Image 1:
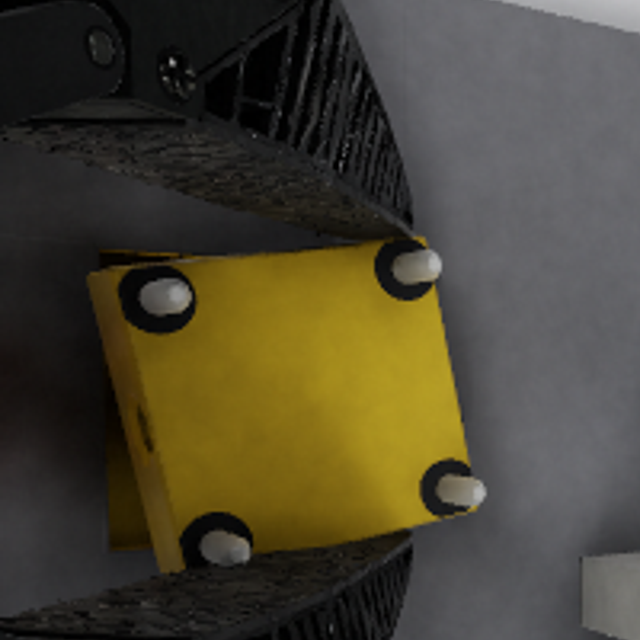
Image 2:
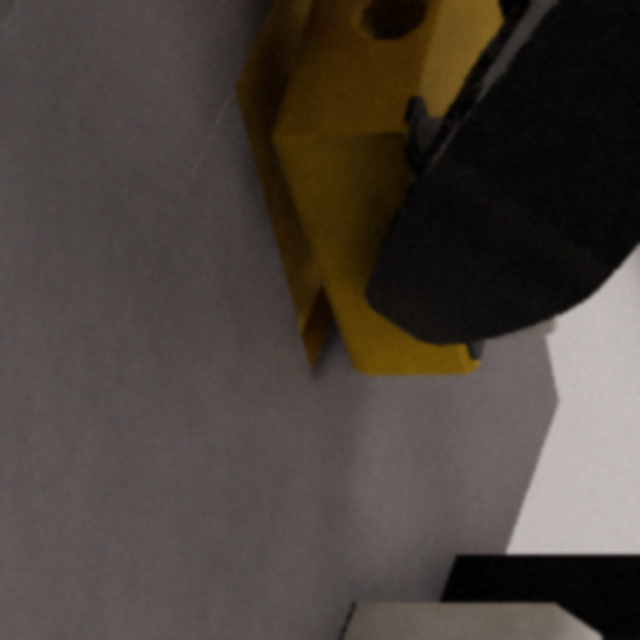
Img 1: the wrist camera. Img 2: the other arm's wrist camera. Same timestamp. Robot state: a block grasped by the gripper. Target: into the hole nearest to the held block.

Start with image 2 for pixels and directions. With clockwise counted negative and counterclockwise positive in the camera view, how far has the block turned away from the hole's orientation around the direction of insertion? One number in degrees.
+11°
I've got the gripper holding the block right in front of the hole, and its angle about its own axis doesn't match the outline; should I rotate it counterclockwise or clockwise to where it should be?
Rotate it 11° clockwise.
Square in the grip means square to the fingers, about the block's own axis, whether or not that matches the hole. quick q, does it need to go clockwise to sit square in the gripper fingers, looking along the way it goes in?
yes
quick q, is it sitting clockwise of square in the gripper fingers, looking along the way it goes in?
no
